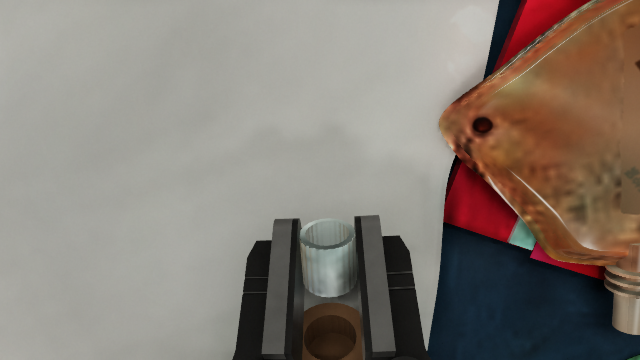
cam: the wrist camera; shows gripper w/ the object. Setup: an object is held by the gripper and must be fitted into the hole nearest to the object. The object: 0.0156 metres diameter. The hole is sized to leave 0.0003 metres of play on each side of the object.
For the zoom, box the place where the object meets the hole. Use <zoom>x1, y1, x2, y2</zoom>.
<zoom>240, 170, 430, 360</zoom>
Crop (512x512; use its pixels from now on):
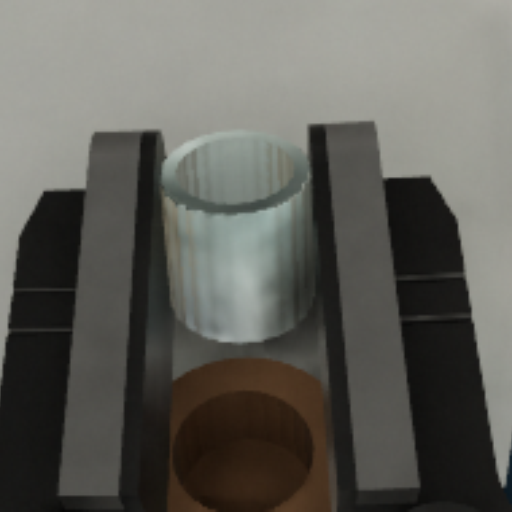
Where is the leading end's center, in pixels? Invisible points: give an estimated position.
(243,297)
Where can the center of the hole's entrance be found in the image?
(242,450)
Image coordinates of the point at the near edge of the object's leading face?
(249,347)
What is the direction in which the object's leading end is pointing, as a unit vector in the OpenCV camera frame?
[0.06, 0.89, 0.45]
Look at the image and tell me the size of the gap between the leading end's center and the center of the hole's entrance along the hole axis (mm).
21
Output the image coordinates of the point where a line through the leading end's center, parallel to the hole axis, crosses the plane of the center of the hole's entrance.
(254,416)
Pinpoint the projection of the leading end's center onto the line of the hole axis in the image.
(229,331)
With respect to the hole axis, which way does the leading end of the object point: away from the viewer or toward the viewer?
Toward
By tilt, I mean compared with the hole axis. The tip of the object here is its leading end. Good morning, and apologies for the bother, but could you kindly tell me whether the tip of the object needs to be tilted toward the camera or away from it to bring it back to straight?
Away
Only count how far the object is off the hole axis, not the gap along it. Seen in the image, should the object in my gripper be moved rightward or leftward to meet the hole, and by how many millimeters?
Leftward, 2 mm
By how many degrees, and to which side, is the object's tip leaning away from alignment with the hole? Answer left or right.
2 degrees, left
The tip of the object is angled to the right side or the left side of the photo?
It is angled to the left side.
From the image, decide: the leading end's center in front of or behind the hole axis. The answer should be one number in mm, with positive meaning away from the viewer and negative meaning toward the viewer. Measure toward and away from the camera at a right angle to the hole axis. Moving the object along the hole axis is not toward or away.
4
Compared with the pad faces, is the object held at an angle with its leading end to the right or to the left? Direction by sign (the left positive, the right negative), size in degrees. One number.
0
